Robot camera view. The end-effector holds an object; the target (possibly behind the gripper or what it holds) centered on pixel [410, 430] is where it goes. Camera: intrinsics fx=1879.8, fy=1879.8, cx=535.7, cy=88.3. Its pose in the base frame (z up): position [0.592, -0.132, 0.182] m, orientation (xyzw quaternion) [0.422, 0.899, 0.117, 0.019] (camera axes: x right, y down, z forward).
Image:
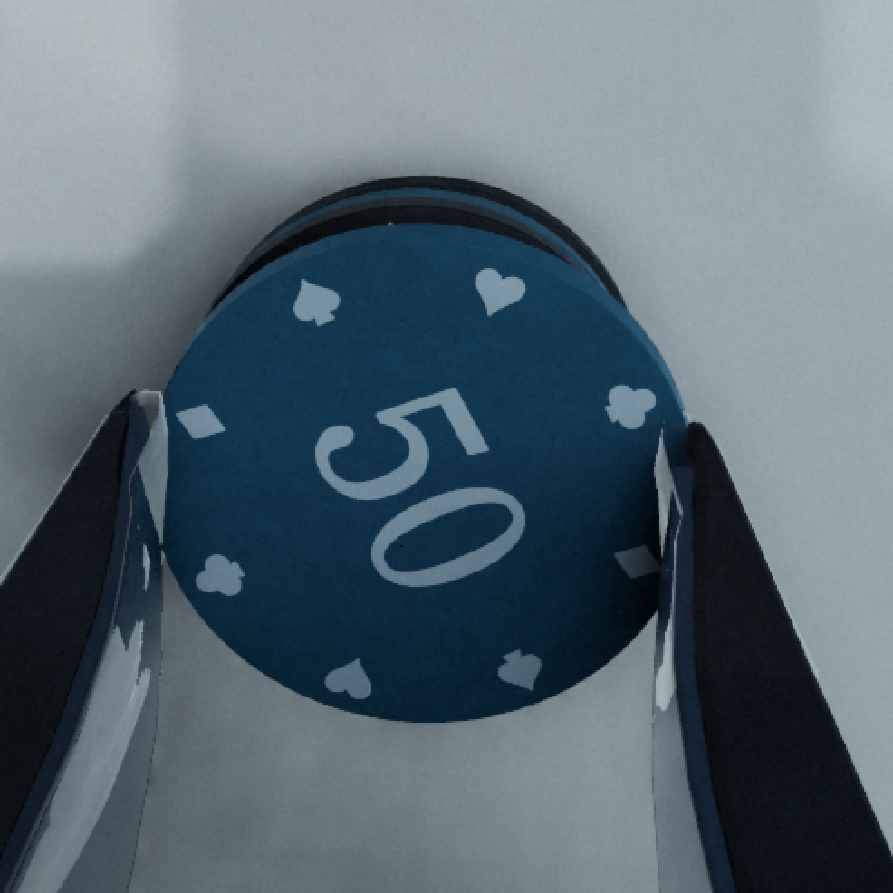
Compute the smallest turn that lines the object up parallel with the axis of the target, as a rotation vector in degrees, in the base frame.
[0, -7, 0]

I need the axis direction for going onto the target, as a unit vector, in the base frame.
[0.00, 0.00, -1.00]

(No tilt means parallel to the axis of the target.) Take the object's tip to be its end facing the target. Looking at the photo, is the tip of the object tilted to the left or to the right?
To the right.

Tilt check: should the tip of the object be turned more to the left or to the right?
left

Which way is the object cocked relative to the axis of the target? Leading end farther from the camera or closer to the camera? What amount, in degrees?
Closer, 5 degrees

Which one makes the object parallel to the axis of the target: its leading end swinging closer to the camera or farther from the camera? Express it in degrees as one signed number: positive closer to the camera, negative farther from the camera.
-5

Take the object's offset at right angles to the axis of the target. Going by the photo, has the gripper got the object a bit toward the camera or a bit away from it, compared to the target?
A bit toward the camera, 5.3 mm.

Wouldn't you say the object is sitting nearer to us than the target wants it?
Yes

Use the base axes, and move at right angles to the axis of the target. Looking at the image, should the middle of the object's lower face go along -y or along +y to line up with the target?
+y

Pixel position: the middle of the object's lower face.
[424, 471]

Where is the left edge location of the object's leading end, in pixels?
[157, 466]

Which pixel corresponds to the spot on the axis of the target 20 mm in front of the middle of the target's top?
[410, 541]

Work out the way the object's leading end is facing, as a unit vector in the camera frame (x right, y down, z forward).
[0.02, -0.31, 0.95]

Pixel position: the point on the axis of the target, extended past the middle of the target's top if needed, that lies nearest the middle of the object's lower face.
[410, 539]
